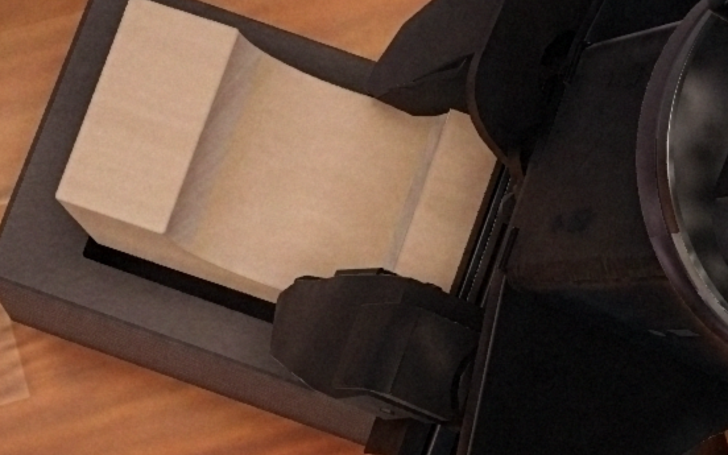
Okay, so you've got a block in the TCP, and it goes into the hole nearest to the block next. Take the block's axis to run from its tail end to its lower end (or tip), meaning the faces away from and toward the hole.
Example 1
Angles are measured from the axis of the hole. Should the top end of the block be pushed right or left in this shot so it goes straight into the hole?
Right.
